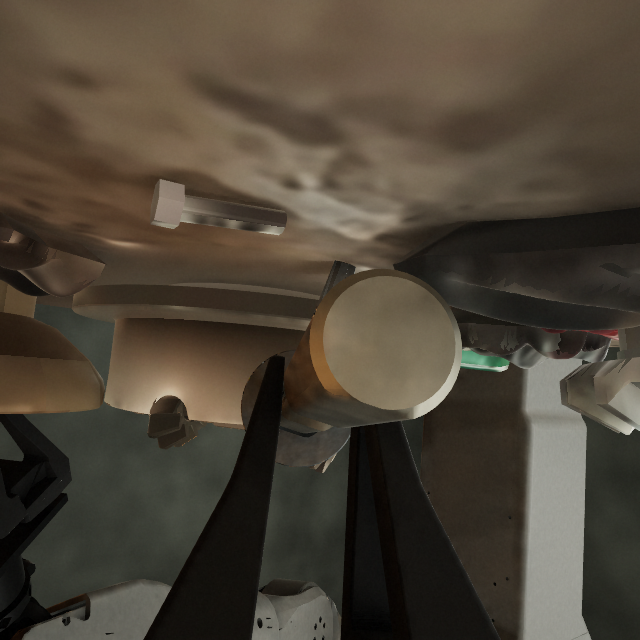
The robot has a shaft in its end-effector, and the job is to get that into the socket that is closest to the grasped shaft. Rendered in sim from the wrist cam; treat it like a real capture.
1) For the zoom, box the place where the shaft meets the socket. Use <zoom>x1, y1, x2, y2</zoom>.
<zoom>210, 340, 340, 470</zoom>
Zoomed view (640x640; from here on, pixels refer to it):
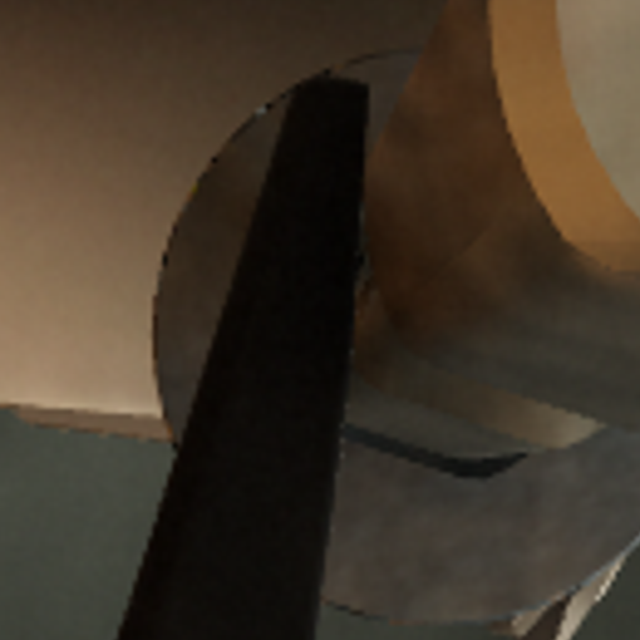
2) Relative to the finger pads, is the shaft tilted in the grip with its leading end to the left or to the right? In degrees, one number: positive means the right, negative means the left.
0.1
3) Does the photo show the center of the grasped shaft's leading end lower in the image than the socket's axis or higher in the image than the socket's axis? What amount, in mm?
Higher, 0.3 mm
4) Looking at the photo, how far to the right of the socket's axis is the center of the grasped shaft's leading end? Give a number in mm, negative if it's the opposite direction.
-0.4
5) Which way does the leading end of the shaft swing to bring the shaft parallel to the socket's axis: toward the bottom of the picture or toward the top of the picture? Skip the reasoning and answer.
Up
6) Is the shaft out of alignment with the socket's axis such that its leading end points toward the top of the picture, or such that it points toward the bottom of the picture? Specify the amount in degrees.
Down, 6.8 degrees
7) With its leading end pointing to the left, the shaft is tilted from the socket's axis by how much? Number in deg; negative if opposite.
9.5
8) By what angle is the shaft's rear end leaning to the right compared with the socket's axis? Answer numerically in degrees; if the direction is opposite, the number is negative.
9.5
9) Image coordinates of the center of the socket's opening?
(436, 333)
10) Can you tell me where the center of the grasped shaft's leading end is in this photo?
(428, 331)
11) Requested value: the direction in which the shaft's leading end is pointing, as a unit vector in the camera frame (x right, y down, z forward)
[-0.13, 0.23, 0.96]
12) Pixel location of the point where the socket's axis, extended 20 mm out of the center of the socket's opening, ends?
(414, 350)
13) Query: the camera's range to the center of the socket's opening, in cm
19.4 cm
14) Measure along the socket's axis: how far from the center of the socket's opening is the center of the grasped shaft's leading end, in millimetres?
Can't tell exactly from nearly end-on: about 0 to 11 mm. A look from the side would settle it.
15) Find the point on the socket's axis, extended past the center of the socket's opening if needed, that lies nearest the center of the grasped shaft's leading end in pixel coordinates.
(434, 334)
